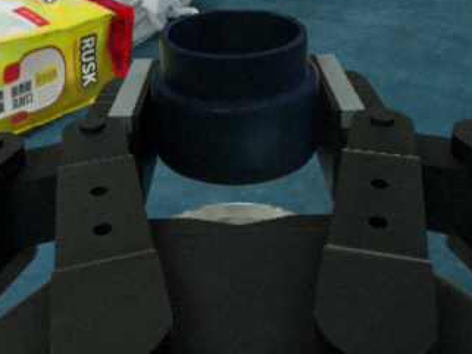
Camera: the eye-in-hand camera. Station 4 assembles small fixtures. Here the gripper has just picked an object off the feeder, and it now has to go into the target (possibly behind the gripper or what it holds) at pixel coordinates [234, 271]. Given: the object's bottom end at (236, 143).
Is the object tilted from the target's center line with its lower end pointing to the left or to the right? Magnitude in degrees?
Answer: 0 degrees

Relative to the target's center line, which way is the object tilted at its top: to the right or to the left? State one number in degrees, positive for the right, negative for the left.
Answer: 0

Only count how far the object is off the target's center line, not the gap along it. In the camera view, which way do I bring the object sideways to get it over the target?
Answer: To the left

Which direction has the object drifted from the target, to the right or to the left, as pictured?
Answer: It has drifted to the right.

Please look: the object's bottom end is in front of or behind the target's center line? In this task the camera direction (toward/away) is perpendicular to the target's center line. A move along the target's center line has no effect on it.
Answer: behind

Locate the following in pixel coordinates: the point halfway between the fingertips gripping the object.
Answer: (235, 97)

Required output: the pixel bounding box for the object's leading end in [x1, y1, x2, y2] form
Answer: [156, 106, 316, 190]

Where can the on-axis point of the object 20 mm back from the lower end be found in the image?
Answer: (234, 71)

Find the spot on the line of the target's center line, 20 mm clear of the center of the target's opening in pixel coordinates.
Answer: (232, 196)

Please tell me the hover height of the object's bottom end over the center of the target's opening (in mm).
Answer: 21.5

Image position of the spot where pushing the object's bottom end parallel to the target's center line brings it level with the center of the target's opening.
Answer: (238, 214)
